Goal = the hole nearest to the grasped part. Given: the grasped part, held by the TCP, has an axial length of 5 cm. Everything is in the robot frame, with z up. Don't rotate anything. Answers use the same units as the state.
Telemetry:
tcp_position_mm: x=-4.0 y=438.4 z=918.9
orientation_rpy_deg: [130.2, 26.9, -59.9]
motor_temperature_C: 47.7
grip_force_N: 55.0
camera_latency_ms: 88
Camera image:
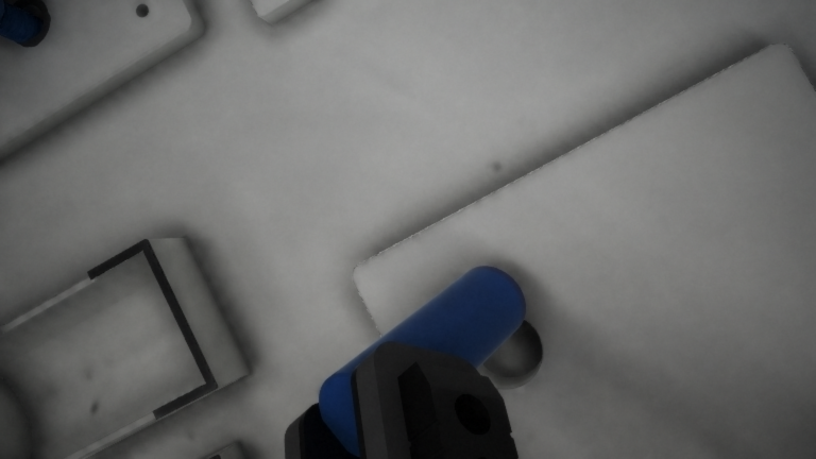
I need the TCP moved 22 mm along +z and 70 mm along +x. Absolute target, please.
x=66.0 y=438.4 z=940.9
